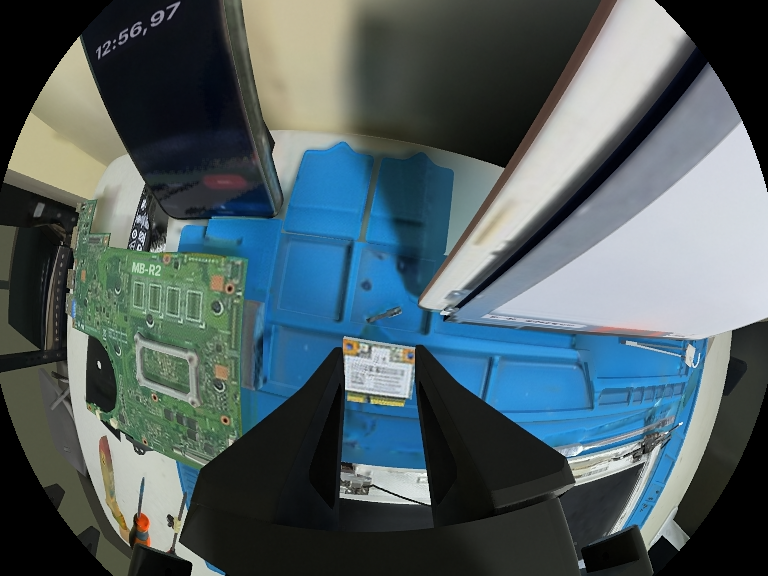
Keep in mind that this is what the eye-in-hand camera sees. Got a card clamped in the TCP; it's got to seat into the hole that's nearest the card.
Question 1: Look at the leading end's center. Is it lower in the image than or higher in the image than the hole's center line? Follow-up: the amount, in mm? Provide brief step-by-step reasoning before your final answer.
Leading end at (378, 371), hole at (378, 374)
Gap along the axis ≈ 9.2 mm
Pushed straight in, it lands at (378, 366)
Its miss has a component of 7.7 px toward the top of the picture
Scale that way ≈ 2.03 px/mm
Offset = 7.7 / 2.03 = 3.8 mm
Answer: Higher, 3.8 mm
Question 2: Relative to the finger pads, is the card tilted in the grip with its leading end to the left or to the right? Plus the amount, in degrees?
Unclear from this view: somewhere between 25 degrees left and 5 degrees right. I'd look again from closer, or from another side.
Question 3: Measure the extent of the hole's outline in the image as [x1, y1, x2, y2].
[267, 324, 492, 412]
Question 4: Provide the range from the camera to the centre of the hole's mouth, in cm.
13.1 cm
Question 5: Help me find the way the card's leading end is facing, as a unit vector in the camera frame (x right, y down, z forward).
[-0.02, -0.13, 0.99]
